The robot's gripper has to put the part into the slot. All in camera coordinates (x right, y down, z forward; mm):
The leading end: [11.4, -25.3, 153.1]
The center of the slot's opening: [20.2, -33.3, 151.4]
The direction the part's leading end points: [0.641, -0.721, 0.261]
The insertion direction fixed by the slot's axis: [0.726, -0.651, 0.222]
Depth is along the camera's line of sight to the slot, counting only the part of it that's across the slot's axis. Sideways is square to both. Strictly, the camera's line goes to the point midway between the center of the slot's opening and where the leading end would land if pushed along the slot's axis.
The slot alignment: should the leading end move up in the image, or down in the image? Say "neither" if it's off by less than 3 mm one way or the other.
neither
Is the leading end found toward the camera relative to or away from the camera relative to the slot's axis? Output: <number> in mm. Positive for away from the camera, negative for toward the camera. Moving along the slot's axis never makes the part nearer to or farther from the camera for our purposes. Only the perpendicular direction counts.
4.3
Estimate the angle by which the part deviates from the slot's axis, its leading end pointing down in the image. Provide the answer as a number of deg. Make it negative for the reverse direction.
-6
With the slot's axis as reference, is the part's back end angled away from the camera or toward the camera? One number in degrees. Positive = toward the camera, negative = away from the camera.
3
